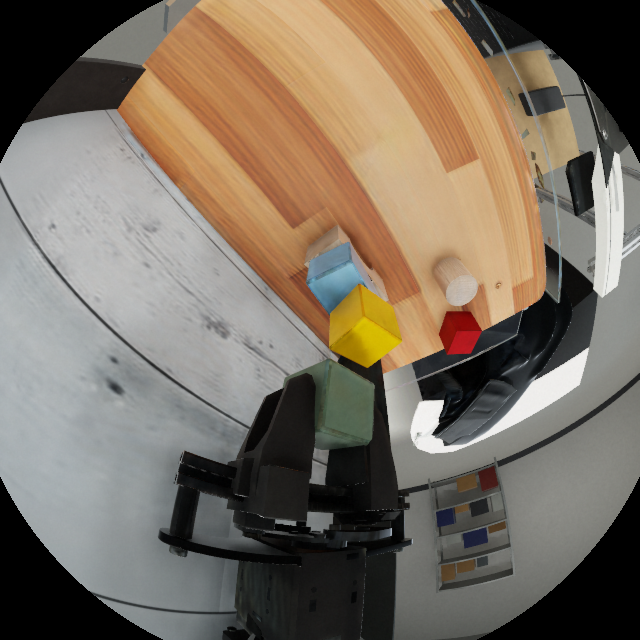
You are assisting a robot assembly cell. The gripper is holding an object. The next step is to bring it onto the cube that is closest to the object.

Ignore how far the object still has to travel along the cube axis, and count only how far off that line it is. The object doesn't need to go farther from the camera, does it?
Yes, it does.

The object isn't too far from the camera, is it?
No, it isn't.

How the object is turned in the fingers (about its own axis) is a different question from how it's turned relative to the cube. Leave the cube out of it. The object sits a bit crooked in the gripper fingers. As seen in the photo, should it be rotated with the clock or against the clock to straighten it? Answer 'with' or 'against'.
against

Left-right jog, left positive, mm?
-18.4 mm

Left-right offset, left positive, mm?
18.4 mm

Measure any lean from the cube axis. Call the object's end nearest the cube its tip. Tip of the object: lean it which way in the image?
Left

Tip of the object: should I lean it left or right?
Left.

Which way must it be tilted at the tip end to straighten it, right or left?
left

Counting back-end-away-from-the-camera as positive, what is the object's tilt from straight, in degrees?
9.0 degrees

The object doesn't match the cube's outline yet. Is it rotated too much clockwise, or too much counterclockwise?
It's rotated too much clockwise.

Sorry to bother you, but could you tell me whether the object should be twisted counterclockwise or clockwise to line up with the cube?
Counterclockwise
